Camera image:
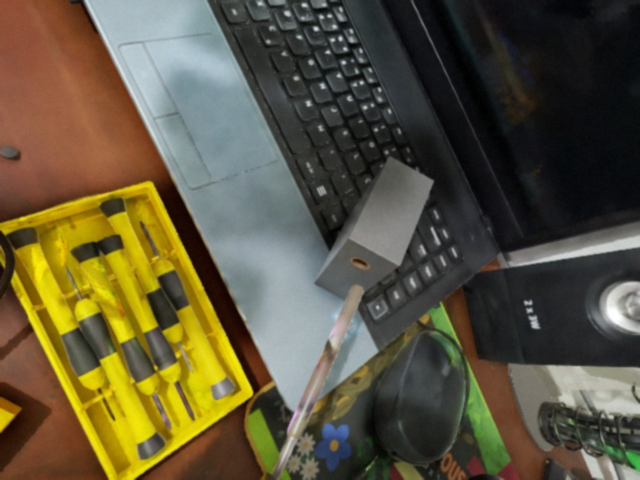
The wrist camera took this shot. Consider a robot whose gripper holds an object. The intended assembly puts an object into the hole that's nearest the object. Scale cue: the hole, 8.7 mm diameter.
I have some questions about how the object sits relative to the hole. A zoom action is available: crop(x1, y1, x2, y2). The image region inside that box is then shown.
crop(320, 240, 430, 350)
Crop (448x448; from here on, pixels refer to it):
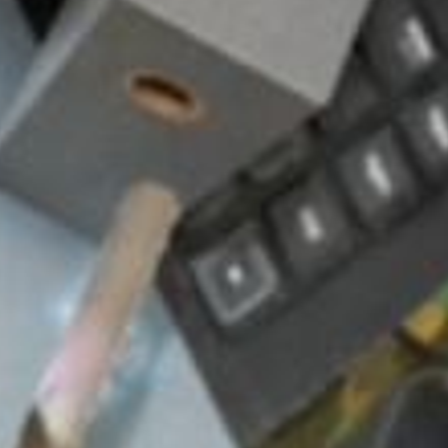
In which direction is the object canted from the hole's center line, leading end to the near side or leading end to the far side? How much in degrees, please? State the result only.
far side, 1°
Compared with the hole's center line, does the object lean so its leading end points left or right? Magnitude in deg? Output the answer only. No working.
0°
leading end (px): (157, 192)
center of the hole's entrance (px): (162, 96)
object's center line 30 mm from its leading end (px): (59, 415)
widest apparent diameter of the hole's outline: 71 px
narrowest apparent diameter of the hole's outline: 31 px
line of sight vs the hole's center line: 64°
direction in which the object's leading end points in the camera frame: [0.42, -0.78, 0.46]
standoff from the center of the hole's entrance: 11.4 mm
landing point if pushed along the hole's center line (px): (191, 115)
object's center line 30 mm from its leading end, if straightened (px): (57, 415)
